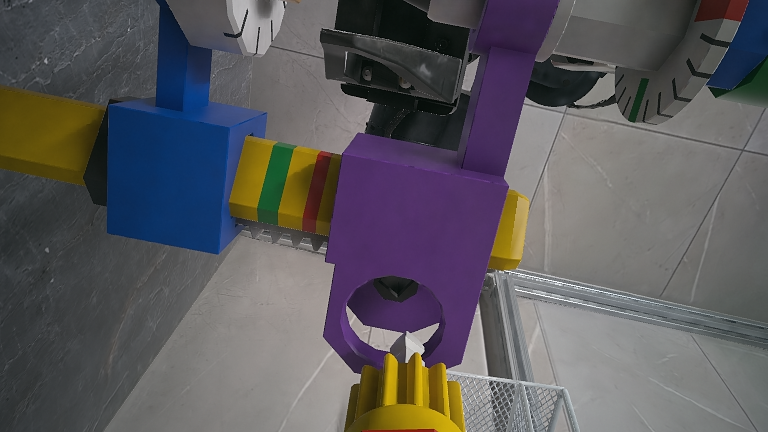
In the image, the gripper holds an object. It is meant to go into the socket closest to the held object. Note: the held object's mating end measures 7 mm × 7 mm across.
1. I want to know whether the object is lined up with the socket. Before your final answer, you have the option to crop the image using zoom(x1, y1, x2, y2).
zoom(290, 202, 520, 432)
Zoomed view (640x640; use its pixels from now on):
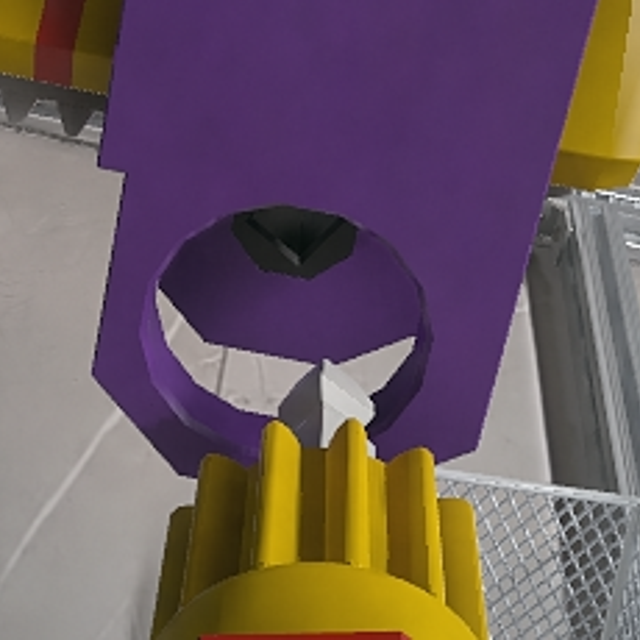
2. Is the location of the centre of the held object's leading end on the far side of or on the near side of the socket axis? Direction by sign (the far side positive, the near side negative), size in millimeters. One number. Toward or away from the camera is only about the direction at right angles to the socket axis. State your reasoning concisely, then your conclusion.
Leading end at (326, 382), socket at (296, 220)
Gap along the axis ≈ 30.0 mm
Pushed straight in, it lands at (331, 250)
Its miss has a component of 28.2 px to the far side
Scale that way ≈ 7.52 px/mm
Offset = 28.2 / 7.52 = 3.8 mm
Answer: 3.8
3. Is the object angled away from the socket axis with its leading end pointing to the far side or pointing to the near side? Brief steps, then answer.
Leading end at (326, 382)
30 mm back along its center line: (321, 605)
If it were straight, that would be at (318, 577)
The difference has a component of 28.8 px to the far side
At about 10.18 px/mm, that's 28.8 / 10.18 = 2.8 mm
Its rear end leans asin(2.8 / 30) = 5° that way, so its leading end points to the near side
Answer: near side
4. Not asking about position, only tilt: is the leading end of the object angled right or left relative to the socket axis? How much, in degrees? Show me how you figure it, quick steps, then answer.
Leading end at (326, 382)
30 mm back along its center line: (321, 605)
If it were straight, that would be at (318, 577)
The difference has a component of 4.5 px right
At about 12.23 px/mm, that's 4.5 / 12.23 = 0.4 mm
Its rear end leans asin(0.4 / 30) = 1° that way, so its leading end points left
Answer: left, 1 degree
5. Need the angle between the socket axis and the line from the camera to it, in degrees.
25 degrees
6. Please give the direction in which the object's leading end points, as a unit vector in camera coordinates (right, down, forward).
[0.05, -0.39, 0.92]
